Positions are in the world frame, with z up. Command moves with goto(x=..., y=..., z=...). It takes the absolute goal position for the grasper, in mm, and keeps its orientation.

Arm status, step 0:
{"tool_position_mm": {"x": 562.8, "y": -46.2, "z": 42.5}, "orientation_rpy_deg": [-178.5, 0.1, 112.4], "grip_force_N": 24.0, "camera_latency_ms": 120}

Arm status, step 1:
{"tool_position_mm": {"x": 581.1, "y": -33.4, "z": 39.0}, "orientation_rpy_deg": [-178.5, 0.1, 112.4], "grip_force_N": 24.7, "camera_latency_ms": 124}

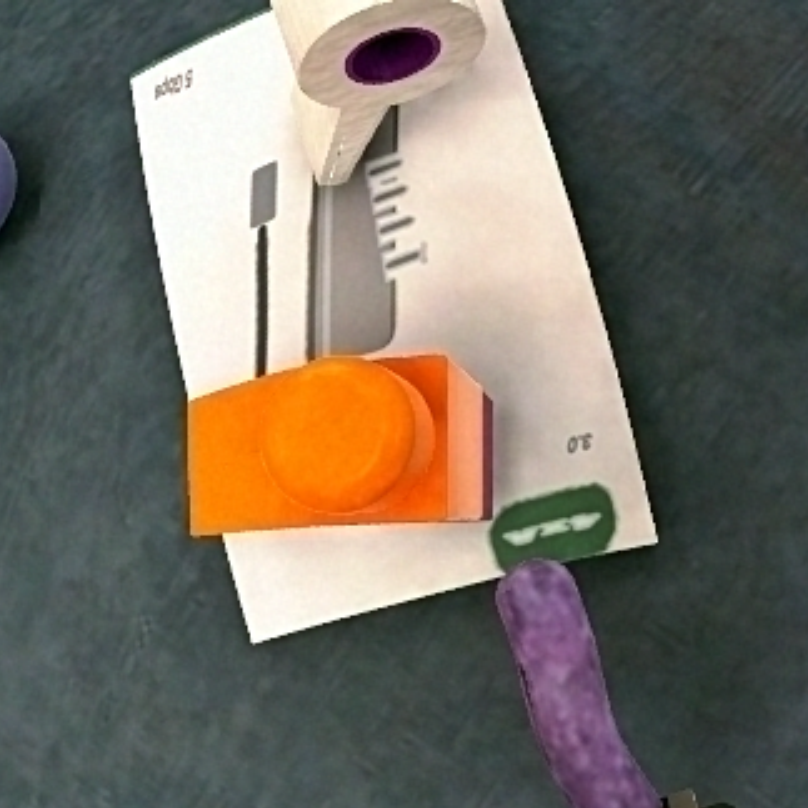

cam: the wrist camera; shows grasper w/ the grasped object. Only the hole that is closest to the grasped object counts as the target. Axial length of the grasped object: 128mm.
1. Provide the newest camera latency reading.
124 ms
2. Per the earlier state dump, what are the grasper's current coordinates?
{"x": 581.1, "y": -33.4, "z": 39.0}
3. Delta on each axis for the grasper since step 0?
{"x": 18.3, "y": 12.8, "z": -3.5}
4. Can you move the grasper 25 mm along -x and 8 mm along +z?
goto(x=556.1, y=-33.4, z=47.0)
